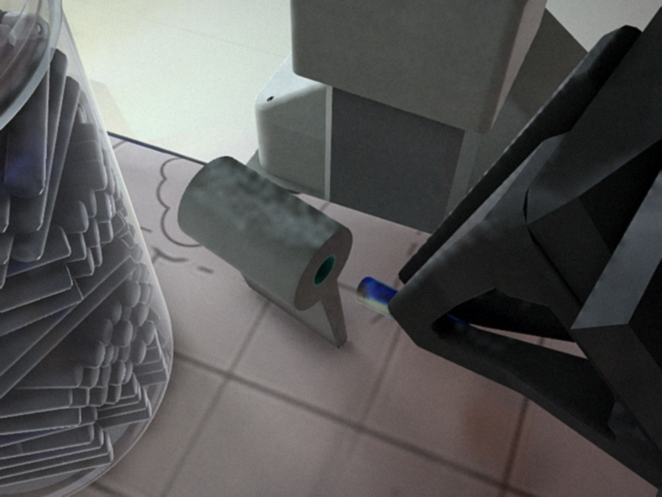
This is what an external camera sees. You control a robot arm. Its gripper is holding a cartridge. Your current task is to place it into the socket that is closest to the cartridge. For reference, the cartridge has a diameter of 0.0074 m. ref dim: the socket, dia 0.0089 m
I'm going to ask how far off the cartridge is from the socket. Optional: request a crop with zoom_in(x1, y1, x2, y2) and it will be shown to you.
zoom_in(290, 230, 400, 340)
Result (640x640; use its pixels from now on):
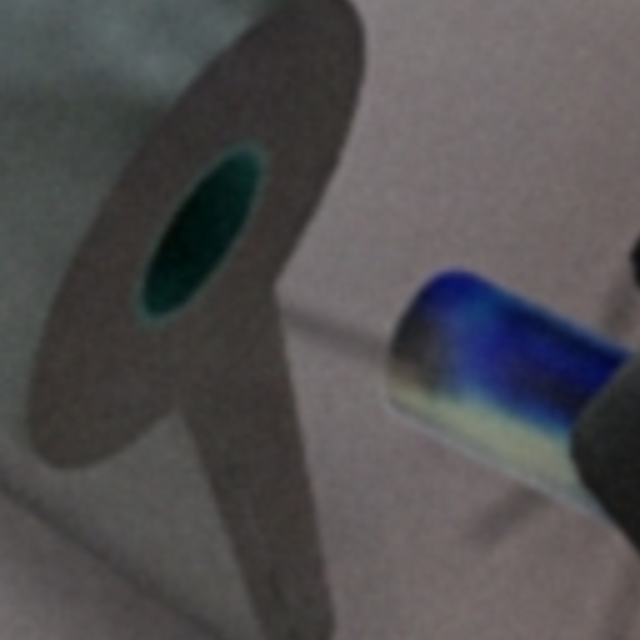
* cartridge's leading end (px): (418, 337)
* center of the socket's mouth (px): (201, 234)
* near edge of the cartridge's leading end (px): (391, 320)
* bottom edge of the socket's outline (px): (149, 315)
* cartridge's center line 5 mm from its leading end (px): (510, 382)
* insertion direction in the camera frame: [-0.79, -0.50, 0.35]
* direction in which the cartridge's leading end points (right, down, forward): [-0.81, -0.38, 0.44]
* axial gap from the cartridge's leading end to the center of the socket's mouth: 12.1 mm
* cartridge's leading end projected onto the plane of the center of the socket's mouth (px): (210, 202)
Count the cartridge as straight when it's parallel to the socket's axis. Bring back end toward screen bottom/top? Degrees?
Toward screen bottom, 6.3°
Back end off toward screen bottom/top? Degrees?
Toward screen top, 6.3°
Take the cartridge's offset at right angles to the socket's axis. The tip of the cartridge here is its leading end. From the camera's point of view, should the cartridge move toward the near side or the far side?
Toward the far side.
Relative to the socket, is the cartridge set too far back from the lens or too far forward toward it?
Too far forward toward the lens, 1.3 mm.
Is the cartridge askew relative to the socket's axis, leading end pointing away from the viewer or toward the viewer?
away
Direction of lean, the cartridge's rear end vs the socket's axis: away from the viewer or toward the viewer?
toward
